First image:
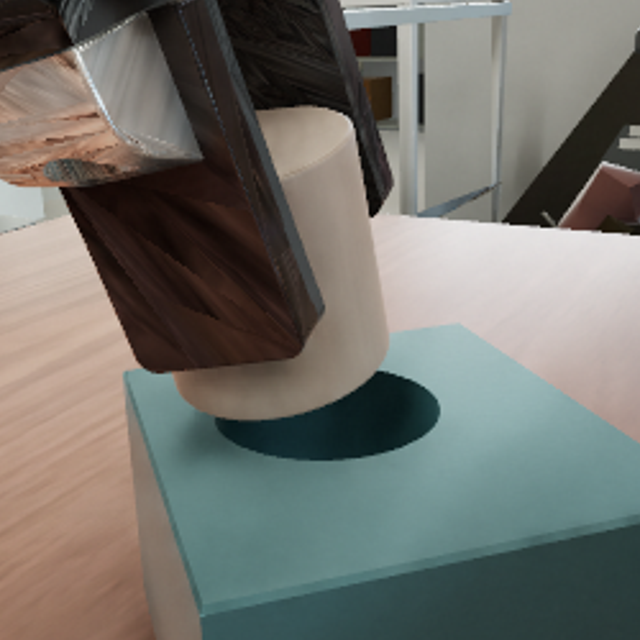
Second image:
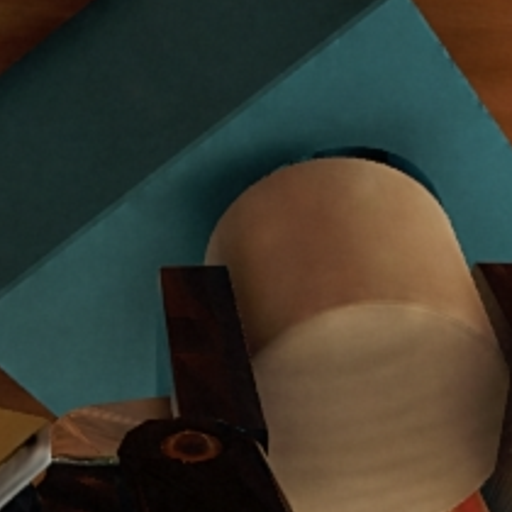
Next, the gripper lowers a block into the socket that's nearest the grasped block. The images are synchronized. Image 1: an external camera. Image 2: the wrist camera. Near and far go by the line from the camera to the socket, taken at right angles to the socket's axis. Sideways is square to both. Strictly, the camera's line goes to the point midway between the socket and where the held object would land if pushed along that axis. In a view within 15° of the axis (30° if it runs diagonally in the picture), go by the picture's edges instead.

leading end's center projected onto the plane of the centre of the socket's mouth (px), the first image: [284, 413]
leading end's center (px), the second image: [329, 267]
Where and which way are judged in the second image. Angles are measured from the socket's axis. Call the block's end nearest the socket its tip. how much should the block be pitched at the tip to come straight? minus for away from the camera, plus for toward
+11°
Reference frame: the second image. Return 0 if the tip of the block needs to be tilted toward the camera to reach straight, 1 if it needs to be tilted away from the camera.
0
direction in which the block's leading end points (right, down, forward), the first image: [0.21, 0.87, 0.45]
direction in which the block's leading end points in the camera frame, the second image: [0.00, -0.54, 0.84]
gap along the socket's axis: 8 mm
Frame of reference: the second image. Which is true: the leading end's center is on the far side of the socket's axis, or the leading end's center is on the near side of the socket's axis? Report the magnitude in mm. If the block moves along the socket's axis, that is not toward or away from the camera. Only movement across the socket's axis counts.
near side, 6 mm
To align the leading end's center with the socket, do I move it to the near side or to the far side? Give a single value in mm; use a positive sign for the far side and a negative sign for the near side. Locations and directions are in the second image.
6
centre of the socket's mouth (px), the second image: [325, 256]
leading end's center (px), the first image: [281, 355]
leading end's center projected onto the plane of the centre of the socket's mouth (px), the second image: [303, 227]
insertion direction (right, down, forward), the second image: [-0.23, -0.59, 0.78]
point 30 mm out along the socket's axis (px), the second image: [427, 418]
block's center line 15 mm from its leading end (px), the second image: [348, 342]
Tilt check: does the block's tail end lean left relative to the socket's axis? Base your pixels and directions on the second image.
yes
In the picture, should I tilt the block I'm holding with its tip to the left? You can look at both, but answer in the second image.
Yes
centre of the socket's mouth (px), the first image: [325, 408]
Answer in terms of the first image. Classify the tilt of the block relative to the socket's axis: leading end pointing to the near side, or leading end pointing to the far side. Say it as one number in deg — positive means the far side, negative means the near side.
11
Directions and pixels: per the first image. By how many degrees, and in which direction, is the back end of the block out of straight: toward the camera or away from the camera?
11°, toward the camera
